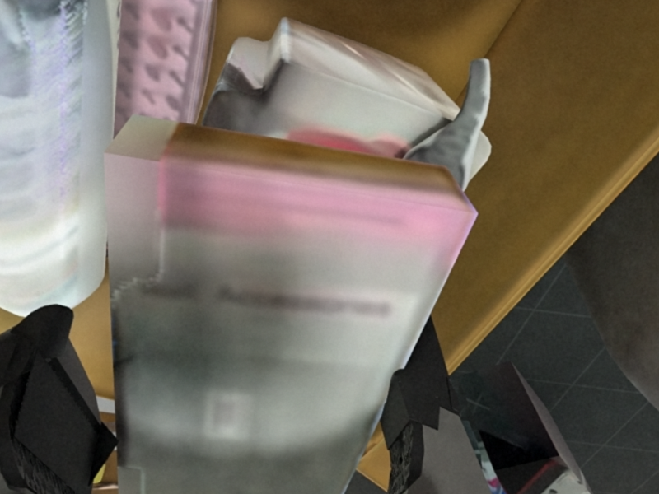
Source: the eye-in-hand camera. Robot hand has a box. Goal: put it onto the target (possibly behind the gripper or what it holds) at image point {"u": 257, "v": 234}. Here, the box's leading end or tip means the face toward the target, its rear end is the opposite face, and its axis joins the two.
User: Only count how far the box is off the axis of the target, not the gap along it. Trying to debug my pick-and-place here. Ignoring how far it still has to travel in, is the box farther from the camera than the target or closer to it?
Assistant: Farther
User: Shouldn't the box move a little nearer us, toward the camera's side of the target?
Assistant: Yes
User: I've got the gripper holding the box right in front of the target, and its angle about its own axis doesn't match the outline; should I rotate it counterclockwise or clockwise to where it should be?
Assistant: Rotate it 13° clockwise.
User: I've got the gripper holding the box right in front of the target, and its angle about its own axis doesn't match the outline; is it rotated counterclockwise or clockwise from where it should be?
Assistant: It's rotated 13° counterclockwise from where it should be.
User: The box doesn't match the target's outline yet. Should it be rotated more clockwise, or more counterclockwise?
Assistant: It should be rotated more clockwise.
